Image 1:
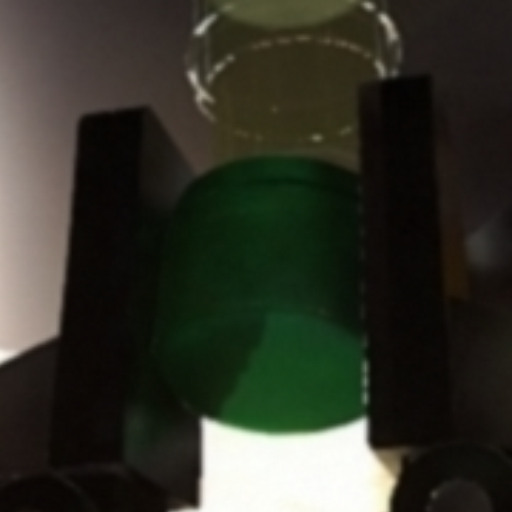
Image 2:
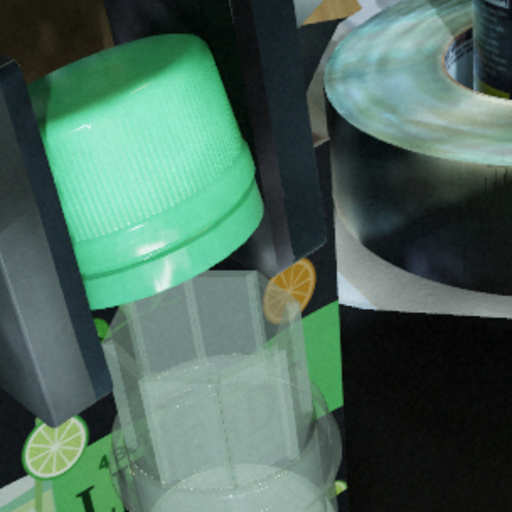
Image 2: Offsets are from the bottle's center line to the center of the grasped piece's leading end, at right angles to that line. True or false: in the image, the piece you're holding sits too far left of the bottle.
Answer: True

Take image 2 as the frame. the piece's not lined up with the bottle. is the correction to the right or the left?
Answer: to the right

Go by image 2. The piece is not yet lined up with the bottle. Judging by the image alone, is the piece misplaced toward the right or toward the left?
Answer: Toward the left

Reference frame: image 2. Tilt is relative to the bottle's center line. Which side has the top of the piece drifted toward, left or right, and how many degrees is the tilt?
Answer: Left, 10°

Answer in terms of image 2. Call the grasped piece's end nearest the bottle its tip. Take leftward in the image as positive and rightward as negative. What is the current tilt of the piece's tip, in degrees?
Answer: -10°

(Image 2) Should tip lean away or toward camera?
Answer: away

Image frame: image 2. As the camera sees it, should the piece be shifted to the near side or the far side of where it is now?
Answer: the near side

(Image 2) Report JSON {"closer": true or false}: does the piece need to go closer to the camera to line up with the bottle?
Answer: {"closer": true}
